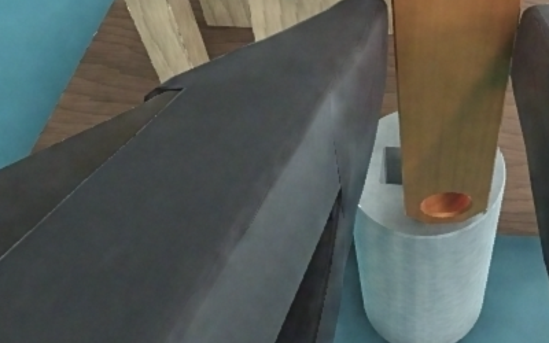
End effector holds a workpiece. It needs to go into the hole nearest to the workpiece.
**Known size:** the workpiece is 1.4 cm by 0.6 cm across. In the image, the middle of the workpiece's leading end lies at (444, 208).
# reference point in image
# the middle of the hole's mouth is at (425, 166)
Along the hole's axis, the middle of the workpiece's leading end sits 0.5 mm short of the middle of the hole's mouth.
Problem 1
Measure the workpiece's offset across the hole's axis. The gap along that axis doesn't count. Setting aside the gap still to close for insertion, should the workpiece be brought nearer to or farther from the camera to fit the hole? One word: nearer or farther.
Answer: farther
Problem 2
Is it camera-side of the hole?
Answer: Yes.
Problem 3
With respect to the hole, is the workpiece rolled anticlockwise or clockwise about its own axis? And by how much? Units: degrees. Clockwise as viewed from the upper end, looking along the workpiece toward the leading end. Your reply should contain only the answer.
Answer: anticlockwise, 6.9°
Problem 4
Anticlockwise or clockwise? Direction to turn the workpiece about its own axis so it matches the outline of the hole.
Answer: clockwise
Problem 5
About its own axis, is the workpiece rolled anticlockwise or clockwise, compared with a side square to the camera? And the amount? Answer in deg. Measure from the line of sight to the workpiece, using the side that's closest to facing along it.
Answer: anticlockwise, 7.0°
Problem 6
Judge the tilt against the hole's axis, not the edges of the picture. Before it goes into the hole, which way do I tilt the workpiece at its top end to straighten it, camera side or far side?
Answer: Far side
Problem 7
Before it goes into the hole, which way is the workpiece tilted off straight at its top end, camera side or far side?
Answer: Camera side
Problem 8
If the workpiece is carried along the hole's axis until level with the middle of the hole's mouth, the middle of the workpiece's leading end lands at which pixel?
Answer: (444, 210)
